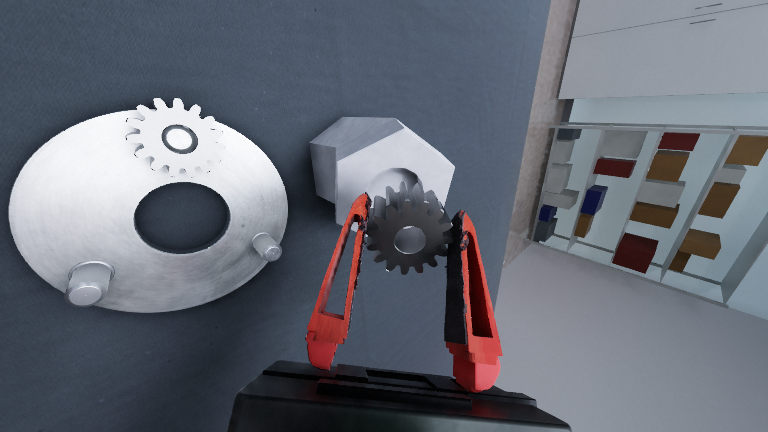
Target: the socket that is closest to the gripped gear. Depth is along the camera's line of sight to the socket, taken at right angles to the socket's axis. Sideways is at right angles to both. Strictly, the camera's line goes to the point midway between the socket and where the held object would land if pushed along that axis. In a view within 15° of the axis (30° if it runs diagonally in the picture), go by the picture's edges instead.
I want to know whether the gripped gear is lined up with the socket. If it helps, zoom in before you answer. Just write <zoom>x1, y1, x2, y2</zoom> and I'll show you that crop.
<zoom>340, 120, 500, 280</zoom>
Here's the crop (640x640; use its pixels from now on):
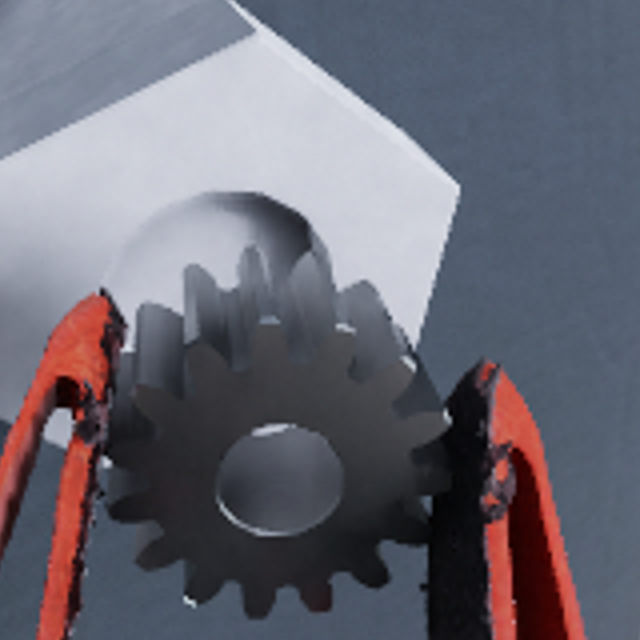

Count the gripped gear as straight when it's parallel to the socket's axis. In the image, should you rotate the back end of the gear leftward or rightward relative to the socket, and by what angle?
Rightward, 6°

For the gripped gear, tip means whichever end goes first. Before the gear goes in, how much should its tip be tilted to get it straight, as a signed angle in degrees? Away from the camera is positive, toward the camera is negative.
-10°

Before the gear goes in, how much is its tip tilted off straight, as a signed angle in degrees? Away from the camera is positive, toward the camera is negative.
+10°

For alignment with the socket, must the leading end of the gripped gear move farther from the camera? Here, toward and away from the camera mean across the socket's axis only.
yes
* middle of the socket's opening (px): (217, 303)
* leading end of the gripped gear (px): (261, 386)
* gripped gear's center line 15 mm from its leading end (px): (271, 438)
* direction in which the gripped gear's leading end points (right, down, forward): [-0.01, -0.45, 0.89]
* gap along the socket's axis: 45 mm
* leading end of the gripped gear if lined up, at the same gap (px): (281, 449)
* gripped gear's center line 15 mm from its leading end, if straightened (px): (290, 450)
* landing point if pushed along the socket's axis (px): (199, 247)
